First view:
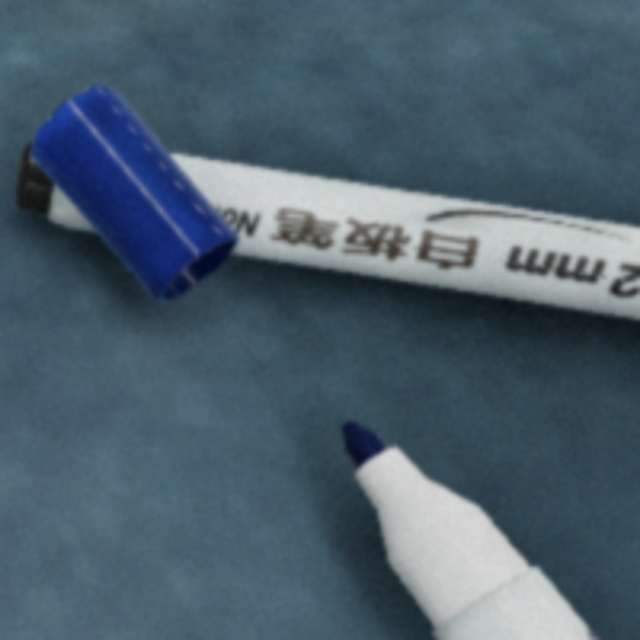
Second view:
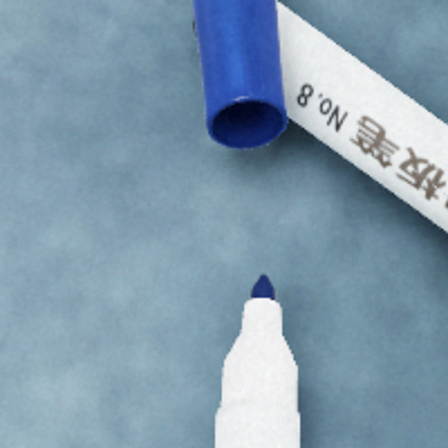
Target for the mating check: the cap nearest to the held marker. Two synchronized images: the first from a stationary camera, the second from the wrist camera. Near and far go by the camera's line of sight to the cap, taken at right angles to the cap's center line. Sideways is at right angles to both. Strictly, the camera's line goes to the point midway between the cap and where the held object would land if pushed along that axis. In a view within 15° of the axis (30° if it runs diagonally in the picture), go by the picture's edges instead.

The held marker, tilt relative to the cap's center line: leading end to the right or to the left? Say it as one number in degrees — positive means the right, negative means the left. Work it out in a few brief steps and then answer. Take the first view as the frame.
Leading end at [346, 424]
20 mm back along its center line: [449, 556]
If it were straight, that would be at [456, 551]
The difference has a component of 7.8 px to the left
At about 8.18 px/mm, that's 7.8 / 8.18 = 1.0 mm
Its back end leans asin(1.0 / 20) = 3° that way, so its leading end points to the right
Answer: 3
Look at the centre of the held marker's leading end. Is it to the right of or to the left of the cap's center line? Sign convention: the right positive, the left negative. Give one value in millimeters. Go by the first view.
1.7
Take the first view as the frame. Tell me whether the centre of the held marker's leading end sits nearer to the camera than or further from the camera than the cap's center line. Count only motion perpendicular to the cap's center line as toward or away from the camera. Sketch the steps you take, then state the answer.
The first view: leading end at [346, 424], cap at [198, 270]
The second view: leading end at [263, 276], cap at [247, 124]
Let g be the gap along the axis, d the offset away from the first view's camera, and s the offset to the right in the first view
s ≈ 1.7 mm
In the first view it looks 27.8 mm out along the axis: 0.98 g + 0.21 d = 27.8
In the second view it looks 0.1 mm across the axis (right is positive): 0.5 d + 0.87 s = 0.1
Solving: g = 29.0 mm, d = -2.8 mm
Answer: nearer
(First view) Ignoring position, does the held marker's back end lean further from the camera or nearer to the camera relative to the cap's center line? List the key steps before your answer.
If it were straight, the held marker would be seen about 88° from end-on
It's seen about 78° from end-on
Its back end leans 88 - 78 = 10° nearer to the camera, so its leading end points further from the camera
Answer: nearer
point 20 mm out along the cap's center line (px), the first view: [291, 379]
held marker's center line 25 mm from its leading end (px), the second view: [258, 410]
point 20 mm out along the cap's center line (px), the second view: [258, 235]
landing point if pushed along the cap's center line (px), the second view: [246, 113]
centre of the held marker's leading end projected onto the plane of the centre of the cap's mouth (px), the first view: [205, 260]
